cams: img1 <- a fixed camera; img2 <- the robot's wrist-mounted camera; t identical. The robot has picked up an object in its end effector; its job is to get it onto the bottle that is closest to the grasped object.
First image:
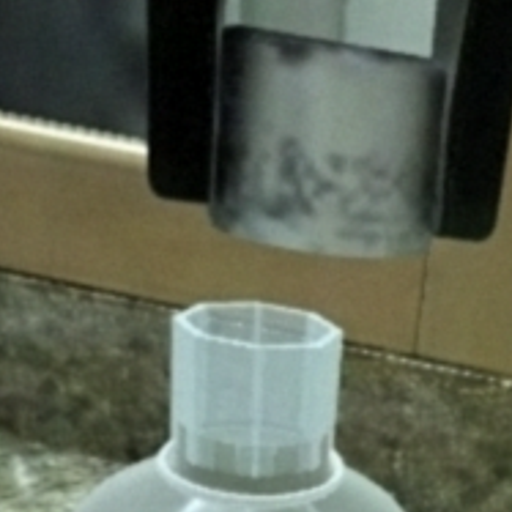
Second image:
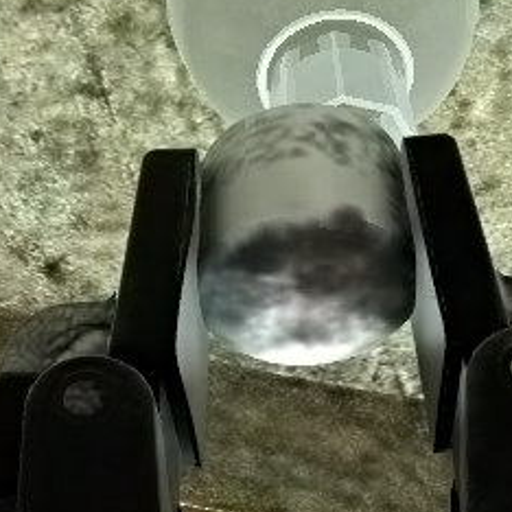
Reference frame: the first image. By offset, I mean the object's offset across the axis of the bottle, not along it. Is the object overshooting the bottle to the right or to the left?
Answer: right

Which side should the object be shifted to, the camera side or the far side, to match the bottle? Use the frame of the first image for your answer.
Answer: The far side, 7.2 mm.

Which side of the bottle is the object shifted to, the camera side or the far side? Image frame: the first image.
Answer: The camera side, 7.2 mm.

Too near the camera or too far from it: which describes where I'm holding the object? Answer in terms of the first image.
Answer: Too near the camera.
